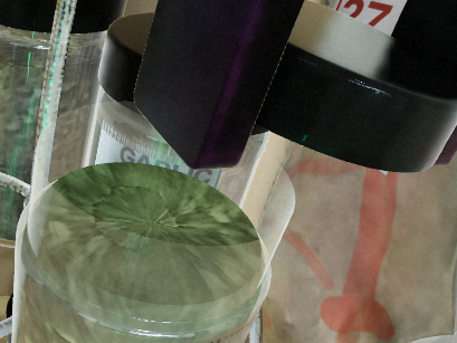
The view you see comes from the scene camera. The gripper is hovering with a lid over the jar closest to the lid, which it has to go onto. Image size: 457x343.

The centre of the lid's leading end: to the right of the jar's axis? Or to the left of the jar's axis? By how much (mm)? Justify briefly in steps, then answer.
Lower end at (315, 98), jar at (152, 223)
Gap along the axis ≈ 22.3 mm
Pushed straight on, it lands at (270, 201)
Its miss has a component of 103.0 px to the right
Scale that way ≈ 5.76 px/mm
Offset = 103.0 / 5.76 = 17.9 mm
Answer: right, 17.9 mm
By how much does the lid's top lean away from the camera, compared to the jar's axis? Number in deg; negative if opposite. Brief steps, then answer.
If it were straight, the lid would be seen about 71° from end-on
It's seen about 72° from end-on
Its top leans 72 - 71 = 1° further from the camera, so its lower end points nearer to the camera
Answer: 1
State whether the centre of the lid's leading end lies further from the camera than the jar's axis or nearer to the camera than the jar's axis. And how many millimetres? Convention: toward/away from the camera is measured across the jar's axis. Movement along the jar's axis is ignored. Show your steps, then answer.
Lower end at (315, 98), jar at (152, 223)
Gap along the axis ≈ 22.3 mm
Pushed straight on, it lands at (270, 201)
Its miss has a component of 59.8 px further from the camera
Scale that way ≈ 3.08 px/mm
Offset = 59.8 / 3.08 = 19.4 mm
Answer: further, 19.4 mm
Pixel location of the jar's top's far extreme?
(179, 171)
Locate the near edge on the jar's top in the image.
(116, 295)
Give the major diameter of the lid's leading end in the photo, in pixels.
269 px
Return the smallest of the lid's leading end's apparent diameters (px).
82 px
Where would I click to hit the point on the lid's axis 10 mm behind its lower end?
(338, 47)
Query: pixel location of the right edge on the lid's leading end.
(433, 150)
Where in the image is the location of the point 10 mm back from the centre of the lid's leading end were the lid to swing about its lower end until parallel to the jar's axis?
(338, 47)
